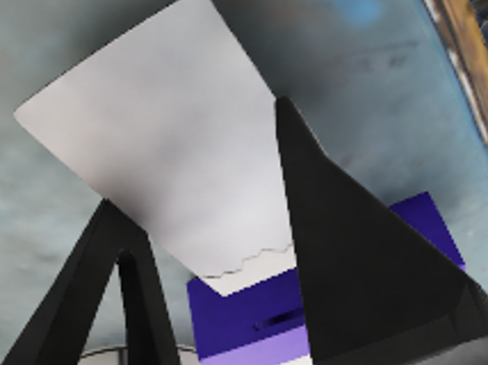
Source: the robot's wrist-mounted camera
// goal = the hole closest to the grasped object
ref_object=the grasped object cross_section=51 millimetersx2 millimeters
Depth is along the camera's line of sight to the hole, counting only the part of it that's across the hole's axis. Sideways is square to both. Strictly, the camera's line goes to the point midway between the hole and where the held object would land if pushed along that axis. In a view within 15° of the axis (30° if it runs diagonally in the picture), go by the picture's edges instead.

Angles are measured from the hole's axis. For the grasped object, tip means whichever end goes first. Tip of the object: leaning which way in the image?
Right

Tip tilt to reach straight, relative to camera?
5° away from the camera.

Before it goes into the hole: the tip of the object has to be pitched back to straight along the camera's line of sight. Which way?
Away from the lens

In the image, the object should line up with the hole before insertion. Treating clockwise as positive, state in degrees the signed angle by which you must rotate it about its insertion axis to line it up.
-2°

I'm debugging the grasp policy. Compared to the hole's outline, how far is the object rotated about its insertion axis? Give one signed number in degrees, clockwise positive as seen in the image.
2°
